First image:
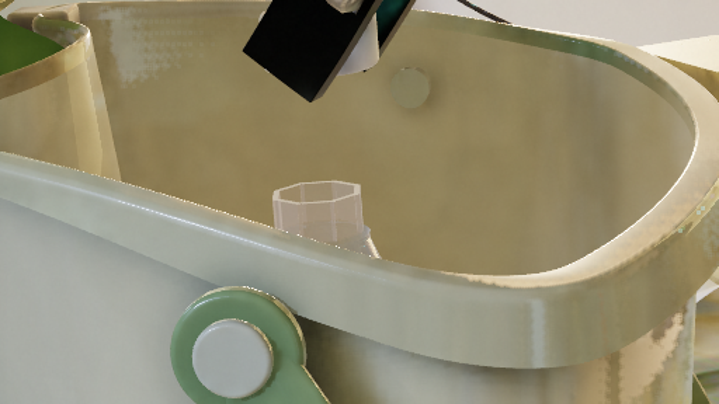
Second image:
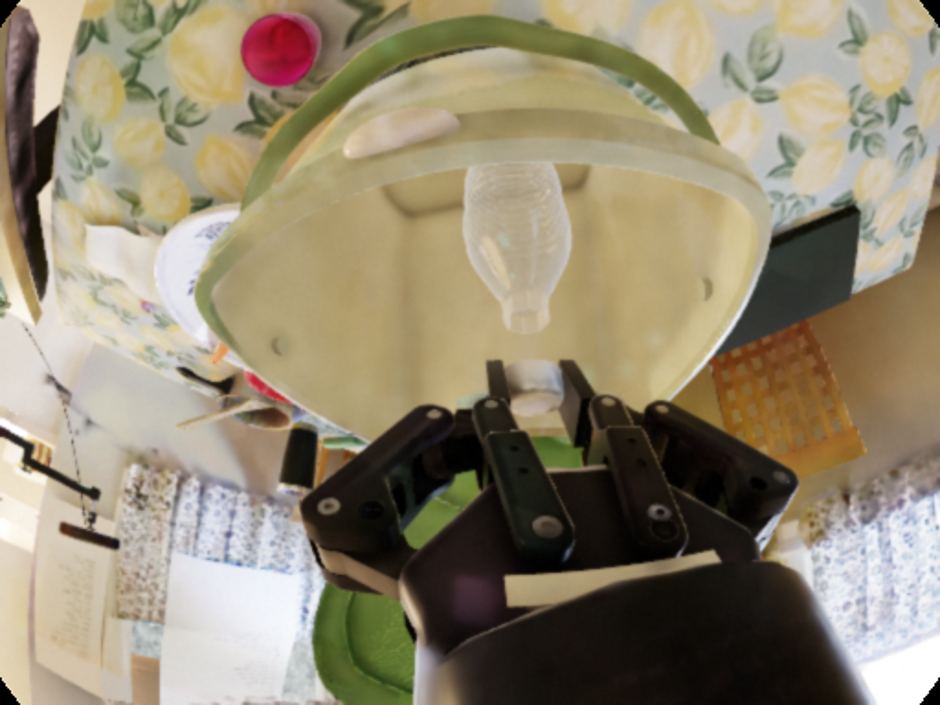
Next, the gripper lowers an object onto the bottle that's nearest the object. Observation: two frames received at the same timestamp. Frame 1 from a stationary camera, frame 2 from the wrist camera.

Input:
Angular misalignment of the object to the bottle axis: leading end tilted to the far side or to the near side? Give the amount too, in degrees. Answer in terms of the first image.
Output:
Far side, 1 degree

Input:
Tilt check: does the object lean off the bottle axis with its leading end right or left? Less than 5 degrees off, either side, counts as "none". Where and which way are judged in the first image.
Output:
none

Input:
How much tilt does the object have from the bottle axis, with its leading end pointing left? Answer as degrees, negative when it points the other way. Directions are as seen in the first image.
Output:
1
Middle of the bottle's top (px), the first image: (316,192)
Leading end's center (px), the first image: (321,66)
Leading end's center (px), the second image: (529,374)
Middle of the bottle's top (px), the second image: (526,321)
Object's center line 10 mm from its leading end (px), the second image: (531,395)
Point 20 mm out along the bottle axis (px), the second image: (529,356)
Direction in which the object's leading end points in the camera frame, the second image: [0.00, -0.84, 0.54]
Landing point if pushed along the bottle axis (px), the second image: (525,316)
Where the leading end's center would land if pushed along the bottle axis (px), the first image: (331,191)
